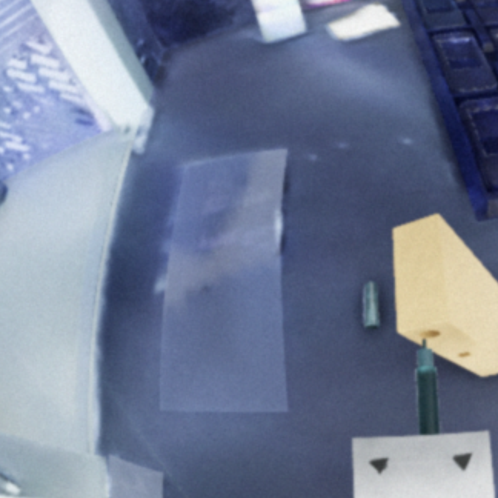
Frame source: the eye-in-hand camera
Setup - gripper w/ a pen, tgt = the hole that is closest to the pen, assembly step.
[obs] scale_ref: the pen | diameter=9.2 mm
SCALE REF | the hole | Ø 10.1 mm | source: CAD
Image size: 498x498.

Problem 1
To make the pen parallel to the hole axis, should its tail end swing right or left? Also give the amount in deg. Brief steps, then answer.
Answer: Leading end at (424, 338)
30 mm back along its center line: (427, 404)
If it were straight, that would be at (429, 404)
The difference has a component of 1.5 px left
At about 2.33 px/mm, that's 1.5 / 2.33 = 0.6 mm
Its tail end leans asin(0.6 / 30) = 1° that way, so its leading end points right
Final answer: Right, 1 degree
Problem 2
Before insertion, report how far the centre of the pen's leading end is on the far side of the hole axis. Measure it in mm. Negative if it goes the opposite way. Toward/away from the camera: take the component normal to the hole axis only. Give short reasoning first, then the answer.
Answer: Leading end at (424, 338), hole at (429, 334)
Gap along the axis ≈ 2.8 mm
Pushed straight in, it lands at (423, 332)
Its miss has a component of 2.1 px toward the camera
Scale that way ≈ 0.71 px/mm
Offset = 2.1 / 0.71 = 3.0 mm
Final answer: -3.0
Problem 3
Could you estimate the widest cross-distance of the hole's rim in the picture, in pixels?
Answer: 22 px
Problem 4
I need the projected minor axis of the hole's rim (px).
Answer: 7 px
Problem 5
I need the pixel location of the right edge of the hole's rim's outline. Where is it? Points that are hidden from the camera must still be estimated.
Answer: (440, 333)
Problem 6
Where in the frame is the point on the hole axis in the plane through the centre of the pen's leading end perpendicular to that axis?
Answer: (430, 340)
